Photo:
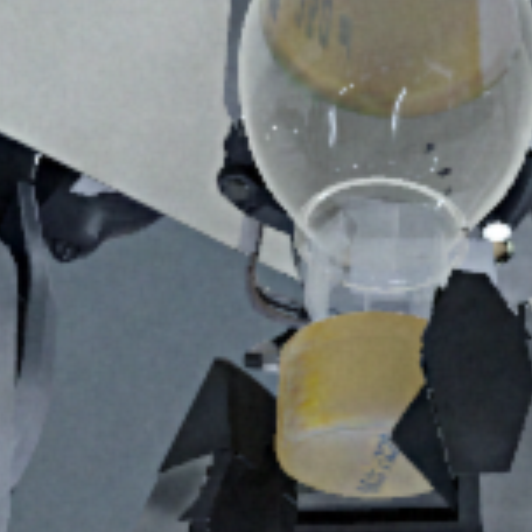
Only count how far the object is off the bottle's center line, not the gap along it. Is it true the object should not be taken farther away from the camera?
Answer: No

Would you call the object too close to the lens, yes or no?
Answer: Yes

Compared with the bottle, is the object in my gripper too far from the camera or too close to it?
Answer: It's too close to the camera.
